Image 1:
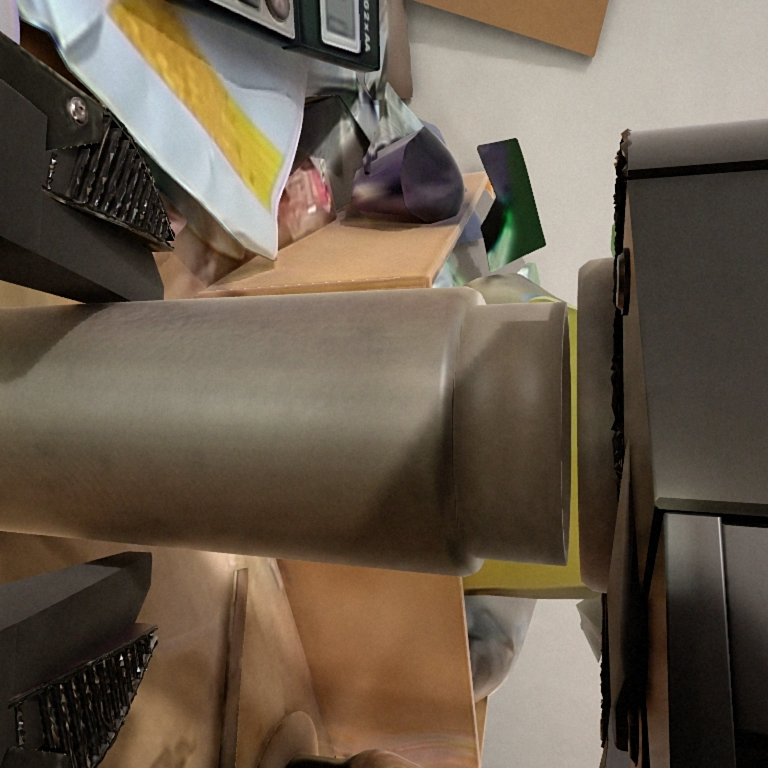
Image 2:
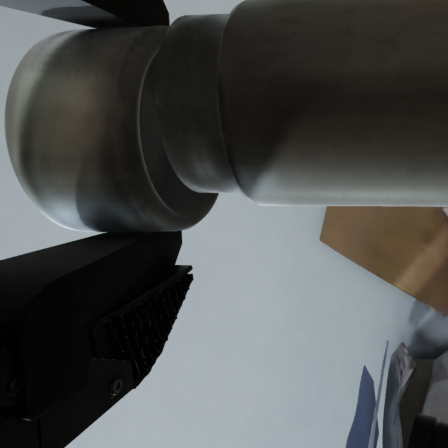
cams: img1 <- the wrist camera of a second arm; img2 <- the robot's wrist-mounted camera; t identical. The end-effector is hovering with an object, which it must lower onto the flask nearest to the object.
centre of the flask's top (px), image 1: (567, 434)
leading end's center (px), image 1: (580, 422)
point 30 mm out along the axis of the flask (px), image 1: (731, 438)
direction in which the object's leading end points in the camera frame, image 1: [-0.95, 0.01, 0.32]
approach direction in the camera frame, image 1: [-0.95, 0.00, 0.32]
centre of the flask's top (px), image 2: (199, 106)
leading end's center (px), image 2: (188, 130)
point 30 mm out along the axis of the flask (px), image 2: (108, 108)
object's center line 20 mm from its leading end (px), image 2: (127, 131)
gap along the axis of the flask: 2.8 mm
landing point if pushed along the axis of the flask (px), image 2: (197, 130)
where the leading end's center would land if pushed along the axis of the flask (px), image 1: (565, 422)

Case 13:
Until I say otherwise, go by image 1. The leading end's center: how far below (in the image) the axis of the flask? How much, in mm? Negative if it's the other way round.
-2.5

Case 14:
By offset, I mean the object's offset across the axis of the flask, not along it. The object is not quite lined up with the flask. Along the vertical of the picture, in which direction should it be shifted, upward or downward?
Downward

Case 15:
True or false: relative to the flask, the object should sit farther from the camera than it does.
True

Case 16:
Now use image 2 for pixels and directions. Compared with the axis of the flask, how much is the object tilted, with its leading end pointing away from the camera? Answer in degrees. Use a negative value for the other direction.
0

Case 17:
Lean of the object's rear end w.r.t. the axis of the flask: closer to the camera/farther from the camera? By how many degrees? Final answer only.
0°
